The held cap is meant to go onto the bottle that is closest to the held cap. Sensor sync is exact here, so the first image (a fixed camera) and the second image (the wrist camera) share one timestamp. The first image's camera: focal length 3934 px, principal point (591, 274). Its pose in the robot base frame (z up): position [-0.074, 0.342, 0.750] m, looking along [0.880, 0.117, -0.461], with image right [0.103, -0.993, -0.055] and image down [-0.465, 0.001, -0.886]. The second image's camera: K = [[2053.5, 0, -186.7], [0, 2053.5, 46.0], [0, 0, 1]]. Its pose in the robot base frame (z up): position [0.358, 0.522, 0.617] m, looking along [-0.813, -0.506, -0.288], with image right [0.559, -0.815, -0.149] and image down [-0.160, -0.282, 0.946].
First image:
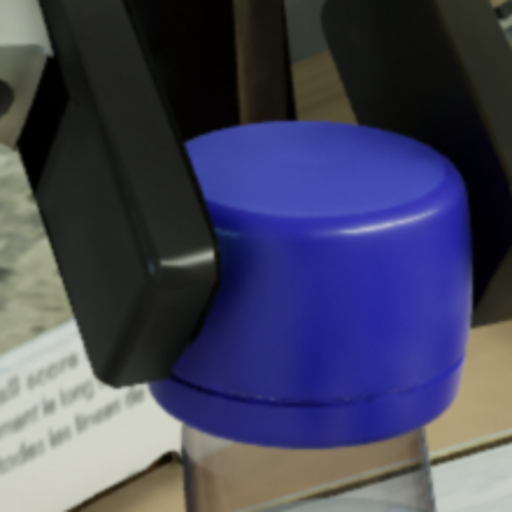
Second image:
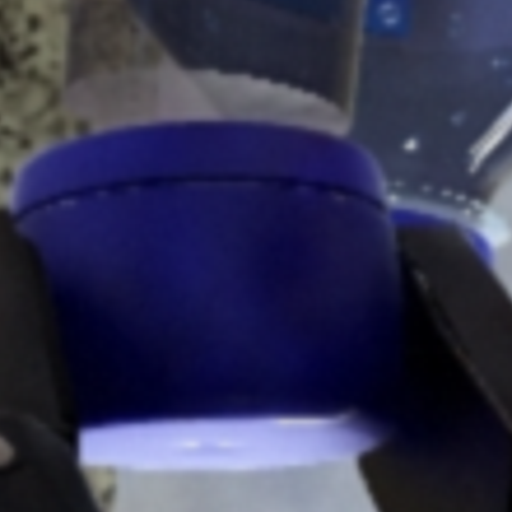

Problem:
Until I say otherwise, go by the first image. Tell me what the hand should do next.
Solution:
Tilt the held cap's tail end 6° left and 5° toward the camera, pivoting on its leading end. Move the held cap 0.0015 m away from the camera. Then push it straight on.
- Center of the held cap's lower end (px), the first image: (303, 387)
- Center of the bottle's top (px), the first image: (302, 421)
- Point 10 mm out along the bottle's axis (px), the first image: (292, 327)
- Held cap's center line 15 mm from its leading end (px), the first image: (306, 237)
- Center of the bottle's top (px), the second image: (203, 114)
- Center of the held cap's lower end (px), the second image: (193, 172)
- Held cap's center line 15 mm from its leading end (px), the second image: (202, 358)
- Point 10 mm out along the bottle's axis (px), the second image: (191, 236)
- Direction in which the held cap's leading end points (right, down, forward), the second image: [0.01, -0.94, 0.33]
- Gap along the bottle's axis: 0.0044 m
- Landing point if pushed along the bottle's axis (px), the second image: (198, 119)
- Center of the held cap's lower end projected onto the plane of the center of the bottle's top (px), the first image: (308, 429)
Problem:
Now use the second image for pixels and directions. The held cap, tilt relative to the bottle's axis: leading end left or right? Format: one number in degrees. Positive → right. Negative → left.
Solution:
-8
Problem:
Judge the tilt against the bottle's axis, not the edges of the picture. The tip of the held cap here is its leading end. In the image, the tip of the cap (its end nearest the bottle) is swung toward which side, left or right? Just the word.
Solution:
left
